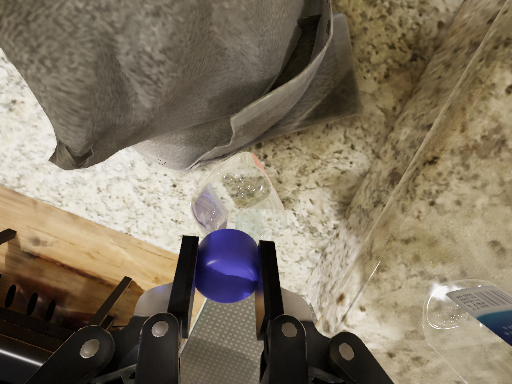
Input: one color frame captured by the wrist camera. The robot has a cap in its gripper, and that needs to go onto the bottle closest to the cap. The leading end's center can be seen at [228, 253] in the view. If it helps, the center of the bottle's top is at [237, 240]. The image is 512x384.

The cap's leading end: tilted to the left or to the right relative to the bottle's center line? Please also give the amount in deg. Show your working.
Leading end at [228, 253]
20 mm back along its center line: [226, 283]
If it were straight, that would be at [226, 274]
The difference has a component of 0.8 px to the right
At about 2.29 px/mm, that's 0.8 / 2.29 = 0.3 mm
Its back end leans asin(0.3 / 20) = 1° that way, so its leading end points to the left
Answer: 1° left

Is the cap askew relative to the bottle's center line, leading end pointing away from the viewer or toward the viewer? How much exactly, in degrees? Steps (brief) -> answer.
Leading end at [228, 253]
20 mm back along its center line: [226, 283]
If it were straight, that would be at [226, 274]
The difference has a component of 9.4 px away from the viewer
At about 2.05 px/mm, that's 9.4 / 2.05 = 4.6 mm
Its back end leans asin(4.6 / 20) = 13° that way, so its leading end points toward the viewer
Answer: 13° toward

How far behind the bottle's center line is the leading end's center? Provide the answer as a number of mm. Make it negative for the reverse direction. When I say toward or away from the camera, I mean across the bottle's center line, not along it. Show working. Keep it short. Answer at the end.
Leading end at [228, 253], bottle at [237, 240]
Gap along the axis ≈ 12.4 mm
Pushed straight on, it lands at [229, 243]
Its miss has a component of 4.0 px away from the viewer
Scale that way ≈ 1.68 px/mm
Offset = 4.0 / 1.68 = 2.4 mm
Answer: 2.4
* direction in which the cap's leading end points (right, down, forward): [-0.05, -0.45, 0.89]
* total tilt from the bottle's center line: 13°
